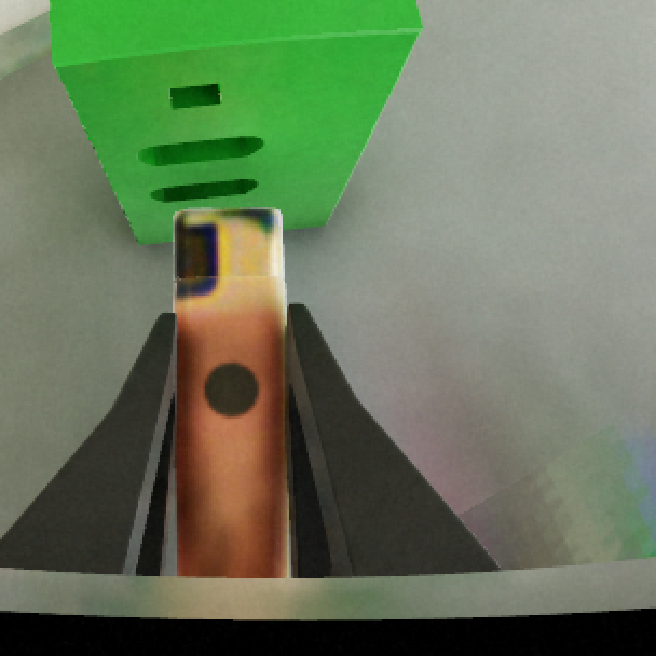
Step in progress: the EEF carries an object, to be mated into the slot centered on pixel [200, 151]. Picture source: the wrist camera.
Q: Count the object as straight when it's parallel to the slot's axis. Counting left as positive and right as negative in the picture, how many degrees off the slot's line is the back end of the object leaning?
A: 5°

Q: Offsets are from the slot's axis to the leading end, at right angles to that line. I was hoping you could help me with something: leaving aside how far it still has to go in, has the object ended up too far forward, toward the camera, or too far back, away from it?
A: back

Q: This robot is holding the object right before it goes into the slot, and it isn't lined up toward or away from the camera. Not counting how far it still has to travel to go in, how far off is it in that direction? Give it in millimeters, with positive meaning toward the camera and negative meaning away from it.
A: -12.4 mm

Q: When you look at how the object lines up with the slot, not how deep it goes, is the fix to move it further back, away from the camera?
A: No

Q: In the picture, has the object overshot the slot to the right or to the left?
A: It has overshot to the right.

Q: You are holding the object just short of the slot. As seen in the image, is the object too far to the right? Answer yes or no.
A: Yes
